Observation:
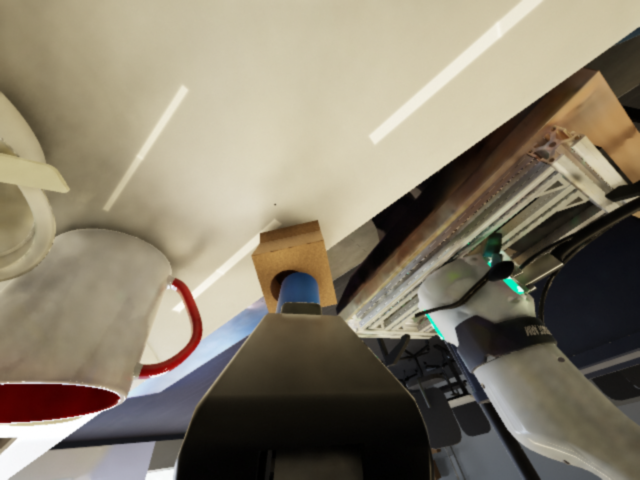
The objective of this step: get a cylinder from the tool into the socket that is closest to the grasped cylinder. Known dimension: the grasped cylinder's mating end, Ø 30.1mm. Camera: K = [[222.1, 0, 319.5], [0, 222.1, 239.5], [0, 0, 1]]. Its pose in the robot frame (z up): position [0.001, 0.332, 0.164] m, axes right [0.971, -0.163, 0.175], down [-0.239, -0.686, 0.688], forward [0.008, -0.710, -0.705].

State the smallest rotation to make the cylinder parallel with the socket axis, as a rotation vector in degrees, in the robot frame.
[-3, 2, -1]

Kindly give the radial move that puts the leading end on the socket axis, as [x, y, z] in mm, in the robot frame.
[-7.5, 1.9, -1.1]

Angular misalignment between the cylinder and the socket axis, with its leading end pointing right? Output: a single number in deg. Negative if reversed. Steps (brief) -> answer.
Leading end at (299, 288)
10 mm back along its center line: (299, 295)
If it were straight, that would be at (299, 295)
The difference has a component of 0.2 px left
At about 1.33 px/mm, that's 0.2 / 1.33 = 0.2 mm
Its tail end leans asin(0.2 / 10) = 1° that way, so its leading end points right
Answer: 1

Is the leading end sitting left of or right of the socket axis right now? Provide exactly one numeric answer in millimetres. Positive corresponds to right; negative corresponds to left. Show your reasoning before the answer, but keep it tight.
Leading end at (299, 288), socket at (290, 288)
Gap along the axis ≈ 1.1 mm
Pushed straight in, it lands at (299, 288)
Its miss has a component of 9.8 px right
Scale that way ≈ 1.25 px/mm
Offset = 9.8 / 1.25 = 7.8 mm
Answer: 7.8

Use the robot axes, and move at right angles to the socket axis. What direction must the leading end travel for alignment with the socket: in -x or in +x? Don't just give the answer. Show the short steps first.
Move right ≈ -7.8 mm, along [0.95, -0.28, 0.16]
Move away from the camera ≈ 0.4 mm, along [-0.33, -0.82, 0.47]
x: -7.8 × 0.95 + 0.4 × -0.33 = -7.5 mm
Answer: -x
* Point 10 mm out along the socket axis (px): (289, 294)
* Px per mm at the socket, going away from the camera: 1.1
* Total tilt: 4°
